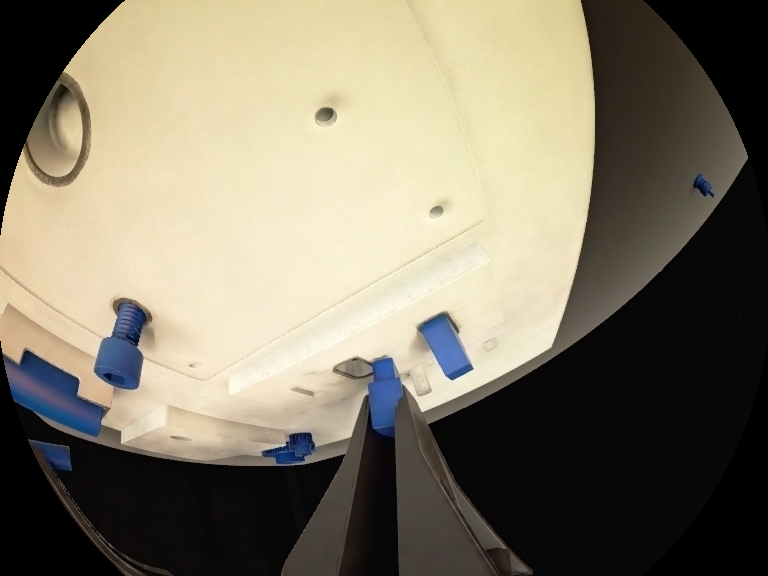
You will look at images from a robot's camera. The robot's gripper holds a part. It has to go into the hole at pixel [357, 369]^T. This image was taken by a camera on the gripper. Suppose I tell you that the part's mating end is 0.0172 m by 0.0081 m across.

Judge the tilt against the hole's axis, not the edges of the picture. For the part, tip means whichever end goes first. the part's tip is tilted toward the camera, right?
no
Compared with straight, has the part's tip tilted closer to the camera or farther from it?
Farther from the camera.
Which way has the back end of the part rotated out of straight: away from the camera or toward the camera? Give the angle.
Toward the camera, 5°
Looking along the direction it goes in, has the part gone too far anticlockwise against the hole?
No
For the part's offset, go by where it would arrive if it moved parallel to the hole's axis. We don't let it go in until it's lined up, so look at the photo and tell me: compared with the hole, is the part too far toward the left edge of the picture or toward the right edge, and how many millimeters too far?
Toward the right edge, 11 mm
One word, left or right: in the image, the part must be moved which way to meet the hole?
left
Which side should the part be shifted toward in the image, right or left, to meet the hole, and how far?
Left, 11 mm
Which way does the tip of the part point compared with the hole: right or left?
Right
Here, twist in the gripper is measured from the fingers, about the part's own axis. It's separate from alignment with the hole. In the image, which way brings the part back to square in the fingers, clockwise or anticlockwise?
anticlockwise
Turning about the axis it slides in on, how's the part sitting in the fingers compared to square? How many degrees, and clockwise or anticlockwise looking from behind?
16 degrees clockwise
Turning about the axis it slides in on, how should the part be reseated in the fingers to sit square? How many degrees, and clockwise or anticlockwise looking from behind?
16 degrees anticlockwise
